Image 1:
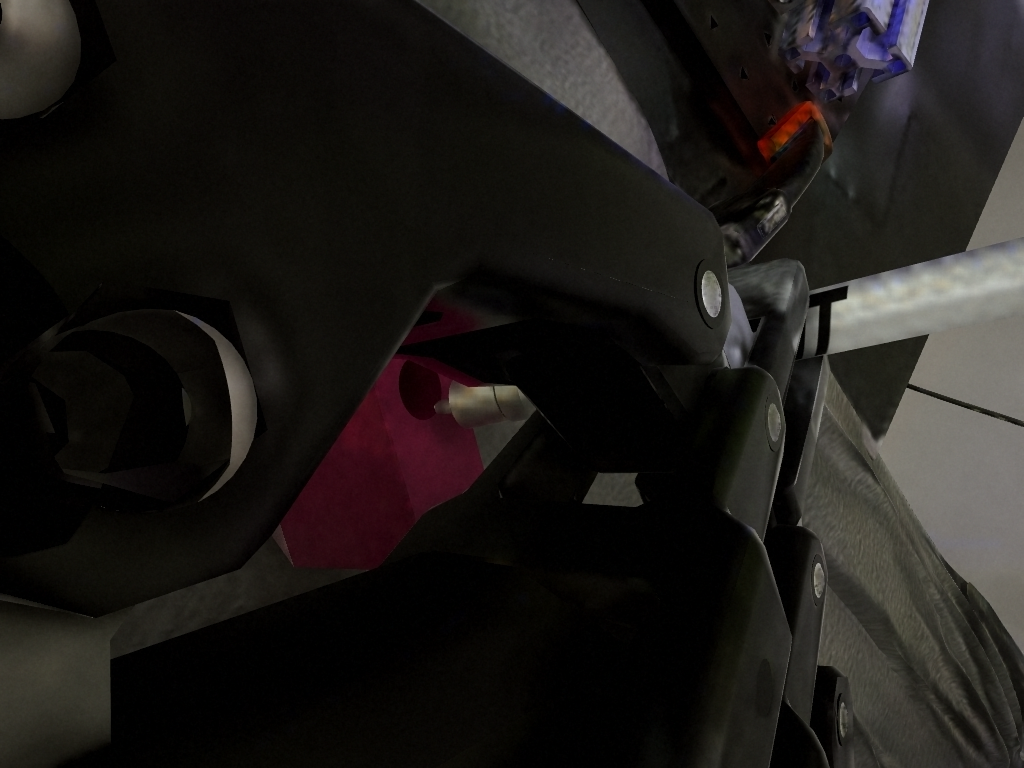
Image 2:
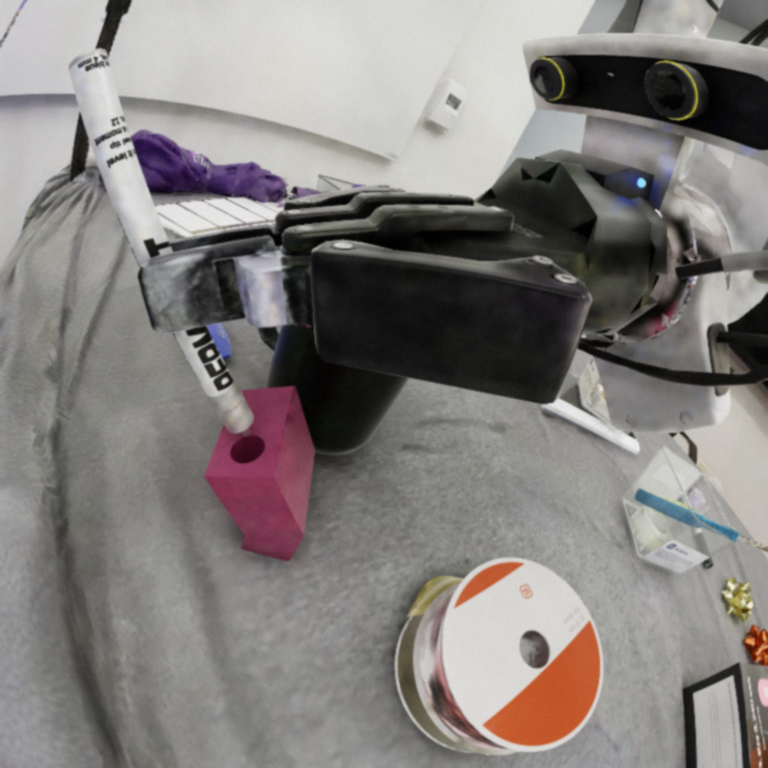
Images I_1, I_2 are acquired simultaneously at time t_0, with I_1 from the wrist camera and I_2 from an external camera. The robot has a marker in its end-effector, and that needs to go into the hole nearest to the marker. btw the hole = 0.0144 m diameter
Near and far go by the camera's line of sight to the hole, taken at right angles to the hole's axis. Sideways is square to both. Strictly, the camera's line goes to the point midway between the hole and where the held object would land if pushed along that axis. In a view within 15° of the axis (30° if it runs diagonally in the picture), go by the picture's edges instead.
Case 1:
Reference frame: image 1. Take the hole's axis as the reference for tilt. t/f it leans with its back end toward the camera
false
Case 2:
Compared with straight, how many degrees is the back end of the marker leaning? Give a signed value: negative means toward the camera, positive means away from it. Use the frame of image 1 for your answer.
+4°
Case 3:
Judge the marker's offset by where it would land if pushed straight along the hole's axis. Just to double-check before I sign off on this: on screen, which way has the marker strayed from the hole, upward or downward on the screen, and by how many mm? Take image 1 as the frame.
Downward, 5 mm
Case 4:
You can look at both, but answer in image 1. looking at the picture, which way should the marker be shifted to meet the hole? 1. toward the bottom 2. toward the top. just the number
2
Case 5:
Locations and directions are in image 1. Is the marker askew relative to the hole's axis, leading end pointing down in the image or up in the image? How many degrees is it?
4° down
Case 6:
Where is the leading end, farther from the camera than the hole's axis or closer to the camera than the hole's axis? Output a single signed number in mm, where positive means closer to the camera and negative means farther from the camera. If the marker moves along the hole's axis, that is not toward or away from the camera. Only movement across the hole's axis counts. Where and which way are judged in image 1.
-1
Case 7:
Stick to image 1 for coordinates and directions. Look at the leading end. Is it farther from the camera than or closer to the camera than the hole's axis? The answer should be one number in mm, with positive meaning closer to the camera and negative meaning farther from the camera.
-1
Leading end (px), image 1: [435, 409]
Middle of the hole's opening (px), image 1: [421, 387]
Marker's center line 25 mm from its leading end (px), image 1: [535, 386]
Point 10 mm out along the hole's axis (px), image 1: [456, 381]
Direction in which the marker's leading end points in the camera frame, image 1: [-0.87, 0.20, 0.46]
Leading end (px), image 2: [248, 435]
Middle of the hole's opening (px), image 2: [247, 449]
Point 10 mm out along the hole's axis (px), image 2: [238, 430]
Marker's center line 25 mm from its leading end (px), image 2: [220, 387]
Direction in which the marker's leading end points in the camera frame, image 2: [0.16, 0.73, 0.66]
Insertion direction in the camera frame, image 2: [0.08, 0.78, 0.62]
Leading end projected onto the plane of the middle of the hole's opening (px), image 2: [249, 439]
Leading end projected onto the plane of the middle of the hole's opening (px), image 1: [427, 410]
